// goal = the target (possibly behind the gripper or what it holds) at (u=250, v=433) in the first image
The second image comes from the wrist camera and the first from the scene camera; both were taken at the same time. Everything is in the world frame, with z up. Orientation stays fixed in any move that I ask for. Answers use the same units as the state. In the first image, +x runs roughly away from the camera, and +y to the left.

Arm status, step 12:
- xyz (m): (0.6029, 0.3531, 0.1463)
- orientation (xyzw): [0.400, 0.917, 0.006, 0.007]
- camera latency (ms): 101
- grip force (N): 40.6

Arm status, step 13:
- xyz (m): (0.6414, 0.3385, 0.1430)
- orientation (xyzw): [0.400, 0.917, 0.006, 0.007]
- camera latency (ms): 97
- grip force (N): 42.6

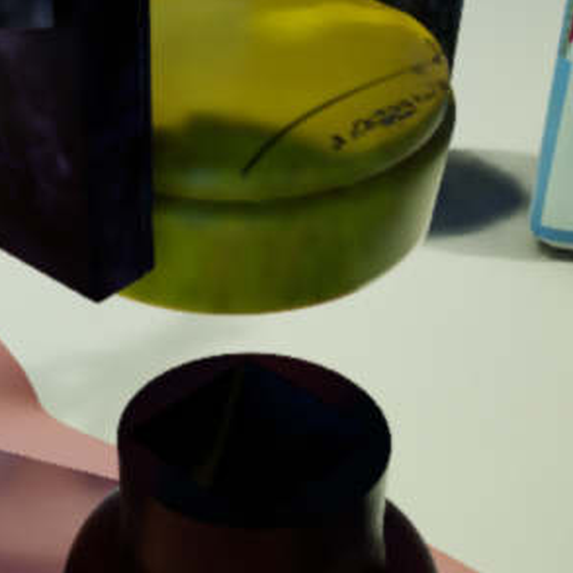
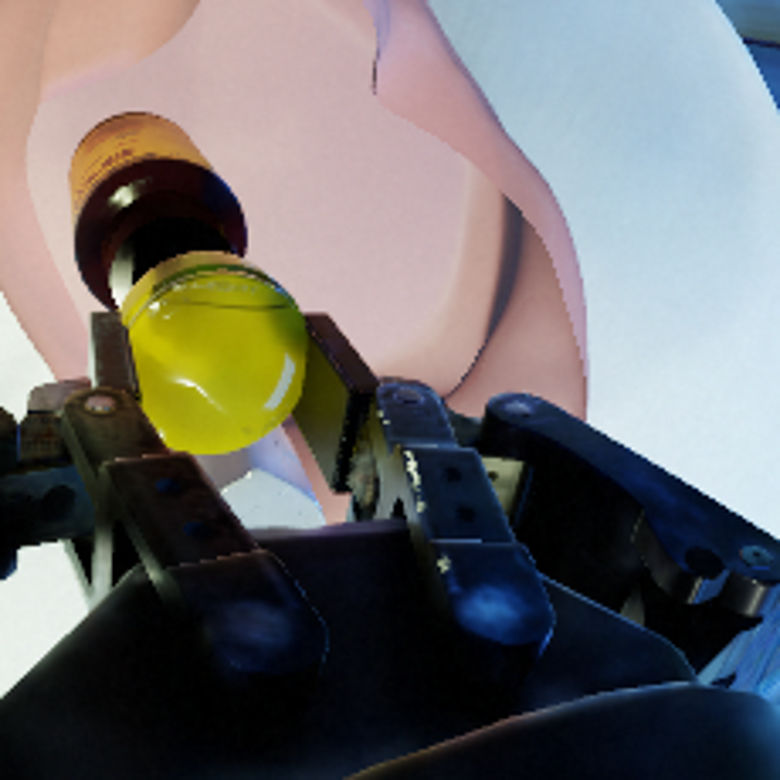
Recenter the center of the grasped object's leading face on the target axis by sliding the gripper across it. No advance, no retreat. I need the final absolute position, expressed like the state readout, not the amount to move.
(0.6410, 0.3354, 0.1430)
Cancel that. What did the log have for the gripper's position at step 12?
(0.6029, 0.3531, 0.1463)
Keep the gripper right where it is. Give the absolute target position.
(0.6414, 0.3385, 0.1430)
